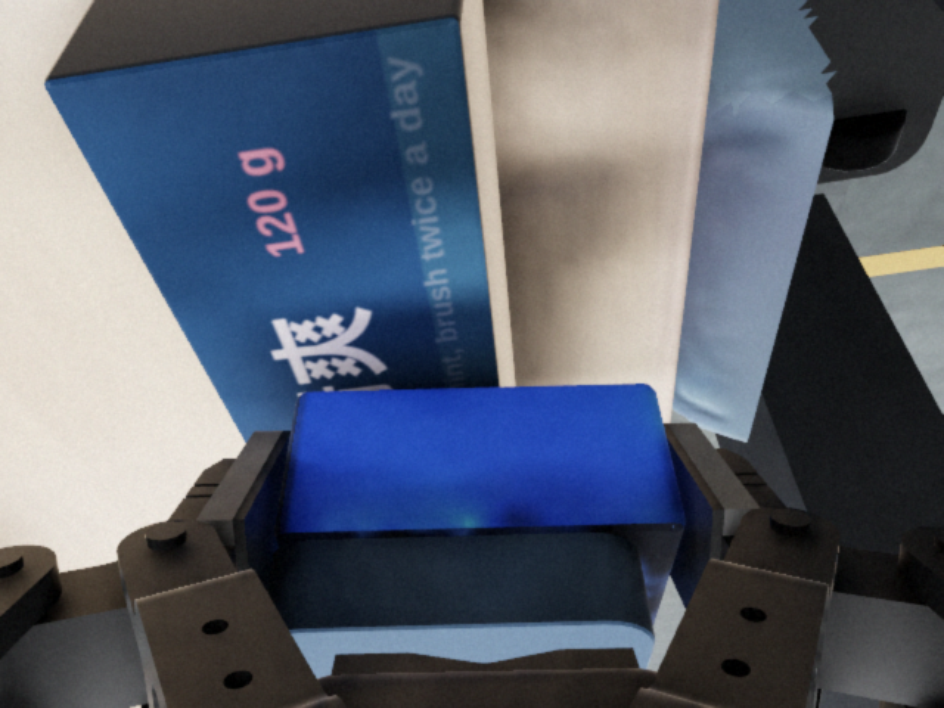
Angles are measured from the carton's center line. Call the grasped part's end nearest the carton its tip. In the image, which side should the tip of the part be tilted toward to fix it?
Left

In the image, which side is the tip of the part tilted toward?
Right

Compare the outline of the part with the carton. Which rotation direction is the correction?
Counterclockwise

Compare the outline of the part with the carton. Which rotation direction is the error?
Clockwise

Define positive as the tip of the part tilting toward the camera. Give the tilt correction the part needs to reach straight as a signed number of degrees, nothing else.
5

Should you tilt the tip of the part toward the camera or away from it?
toward

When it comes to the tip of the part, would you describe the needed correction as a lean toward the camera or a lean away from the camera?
Toward

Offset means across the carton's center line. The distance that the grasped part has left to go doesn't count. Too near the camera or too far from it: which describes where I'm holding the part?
Too far from it.

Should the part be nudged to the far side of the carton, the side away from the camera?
No

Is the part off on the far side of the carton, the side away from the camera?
Yes

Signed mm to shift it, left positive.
19.6 mm

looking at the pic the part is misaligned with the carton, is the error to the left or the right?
to the right

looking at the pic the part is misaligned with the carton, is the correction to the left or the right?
to the left
